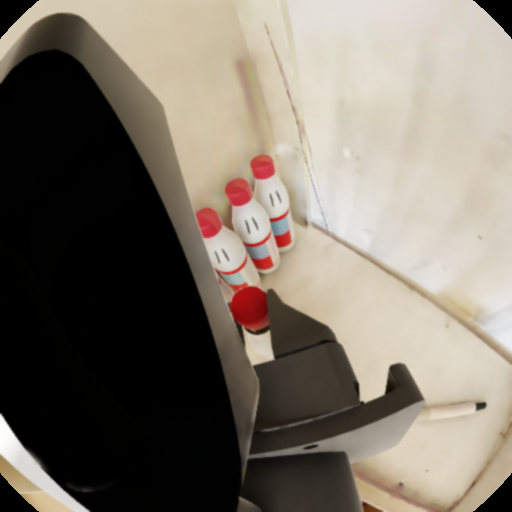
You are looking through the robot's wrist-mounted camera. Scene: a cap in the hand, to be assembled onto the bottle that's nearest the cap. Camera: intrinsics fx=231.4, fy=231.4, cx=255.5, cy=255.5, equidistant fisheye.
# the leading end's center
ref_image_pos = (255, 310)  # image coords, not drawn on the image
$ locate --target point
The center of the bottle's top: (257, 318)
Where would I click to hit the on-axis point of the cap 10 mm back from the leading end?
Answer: (250, 306)

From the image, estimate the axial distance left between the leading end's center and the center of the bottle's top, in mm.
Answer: 2.8 mm

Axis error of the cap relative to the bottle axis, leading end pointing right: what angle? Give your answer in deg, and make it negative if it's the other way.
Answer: 3

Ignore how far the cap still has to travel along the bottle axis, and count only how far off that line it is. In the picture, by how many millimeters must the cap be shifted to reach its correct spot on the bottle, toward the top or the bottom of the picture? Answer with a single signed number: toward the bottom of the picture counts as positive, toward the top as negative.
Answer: +4.6 mm

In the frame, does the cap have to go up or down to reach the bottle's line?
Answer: It has to go down in the frame.

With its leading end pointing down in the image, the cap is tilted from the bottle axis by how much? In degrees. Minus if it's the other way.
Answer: 0

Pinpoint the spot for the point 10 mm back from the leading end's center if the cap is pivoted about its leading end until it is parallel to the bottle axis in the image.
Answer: (251, 306)

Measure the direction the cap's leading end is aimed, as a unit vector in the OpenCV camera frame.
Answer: [0.28, 0.47, 0.84]

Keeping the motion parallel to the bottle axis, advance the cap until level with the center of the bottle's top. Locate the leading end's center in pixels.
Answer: (256, 312)

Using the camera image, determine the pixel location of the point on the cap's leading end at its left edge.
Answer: (236, 312)

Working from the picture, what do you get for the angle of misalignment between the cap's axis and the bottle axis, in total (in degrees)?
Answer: 3 deg
